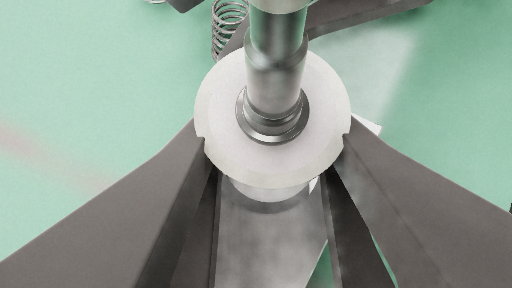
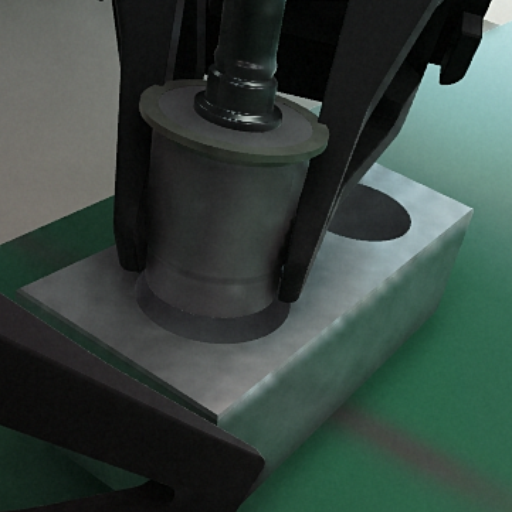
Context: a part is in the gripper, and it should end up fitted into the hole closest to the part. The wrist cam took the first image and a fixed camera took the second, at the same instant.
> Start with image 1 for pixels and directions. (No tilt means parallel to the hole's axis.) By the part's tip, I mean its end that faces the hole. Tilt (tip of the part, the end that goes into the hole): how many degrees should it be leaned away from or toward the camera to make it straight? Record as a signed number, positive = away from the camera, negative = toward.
-2°
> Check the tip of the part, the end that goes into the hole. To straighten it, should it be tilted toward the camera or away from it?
Toward the camera
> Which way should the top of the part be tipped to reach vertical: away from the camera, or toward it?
away
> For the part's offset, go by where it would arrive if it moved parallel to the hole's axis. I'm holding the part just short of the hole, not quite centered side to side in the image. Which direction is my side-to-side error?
Rightward.
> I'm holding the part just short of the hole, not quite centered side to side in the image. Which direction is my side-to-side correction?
Leftward.
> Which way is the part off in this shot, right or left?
It's off to the right.
